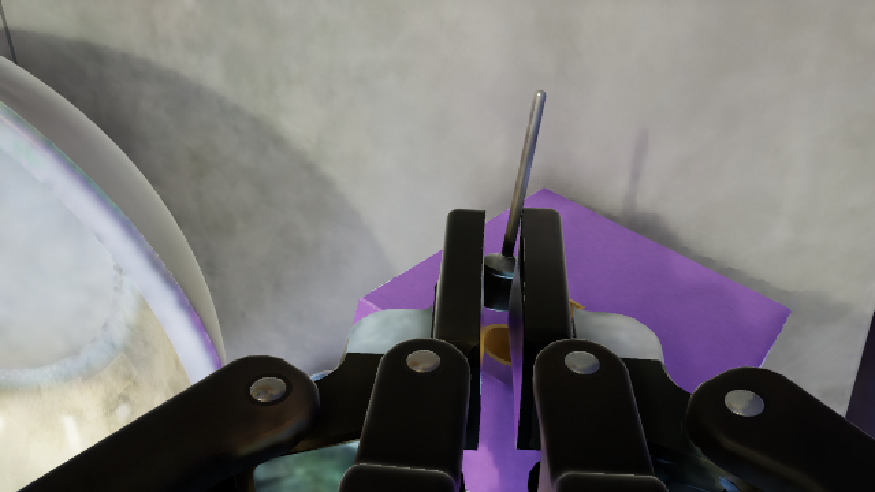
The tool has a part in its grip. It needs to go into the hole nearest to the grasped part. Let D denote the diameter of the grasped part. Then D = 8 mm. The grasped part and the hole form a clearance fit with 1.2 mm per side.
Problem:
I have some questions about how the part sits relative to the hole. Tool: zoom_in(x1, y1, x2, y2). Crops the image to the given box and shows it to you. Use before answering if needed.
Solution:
zoom_in(340, 130, 610, 400)
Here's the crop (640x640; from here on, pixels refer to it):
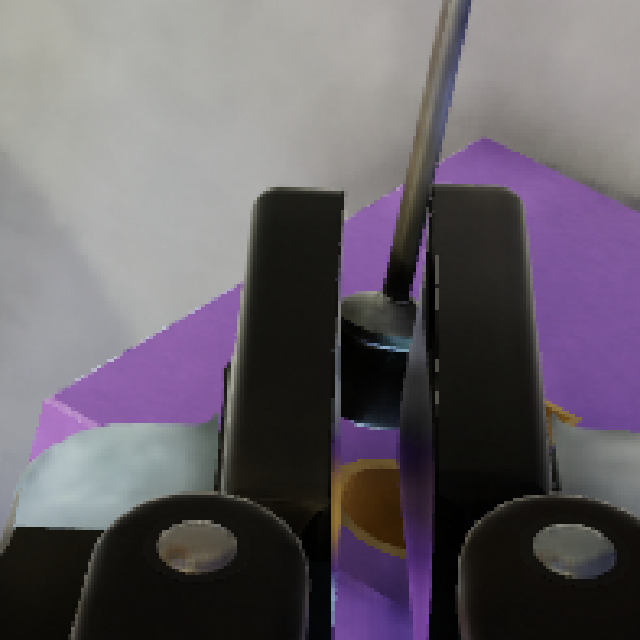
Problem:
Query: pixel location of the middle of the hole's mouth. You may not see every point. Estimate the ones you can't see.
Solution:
x=404, y=508
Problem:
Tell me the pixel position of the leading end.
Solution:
x=371, y=410
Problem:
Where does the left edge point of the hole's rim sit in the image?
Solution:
x=341, y=486
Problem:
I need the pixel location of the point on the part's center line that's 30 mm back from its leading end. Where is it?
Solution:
x=452, y=23
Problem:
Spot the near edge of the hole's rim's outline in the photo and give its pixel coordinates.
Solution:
x=393, y=546
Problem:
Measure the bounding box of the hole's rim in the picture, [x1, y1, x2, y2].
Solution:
[340, 467, 469, 552]
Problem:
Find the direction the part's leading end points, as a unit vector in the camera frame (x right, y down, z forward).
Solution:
[-0.16, 0.92, 0.36]
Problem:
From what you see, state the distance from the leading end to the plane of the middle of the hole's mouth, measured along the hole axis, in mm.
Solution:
10.4 mm
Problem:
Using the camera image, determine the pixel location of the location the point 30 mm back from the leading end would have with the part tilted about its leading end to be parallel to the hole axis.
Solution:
x=490, y=53
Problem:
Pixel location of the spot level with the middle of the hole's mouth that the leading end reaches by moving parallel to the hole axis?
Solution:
x=335, y=519
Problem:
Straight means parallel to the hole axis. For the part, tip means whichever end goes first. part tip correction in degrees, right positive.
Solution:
-6
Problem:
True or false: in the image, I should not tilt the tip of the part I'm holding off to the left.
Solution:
False
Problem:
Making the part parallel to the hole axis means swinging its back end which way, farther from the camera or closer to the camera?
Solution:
Closer
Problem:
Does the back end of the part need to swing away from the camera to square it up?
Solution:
No
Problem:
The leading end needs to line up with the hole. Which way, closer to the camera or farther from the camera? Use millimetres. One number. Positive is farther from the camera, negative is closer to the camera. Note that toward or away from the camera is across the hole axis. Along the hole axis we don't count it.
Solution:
4.3
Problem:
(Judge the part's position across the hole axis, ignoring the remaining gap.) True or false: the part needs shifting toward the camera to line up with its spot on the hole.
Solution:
False
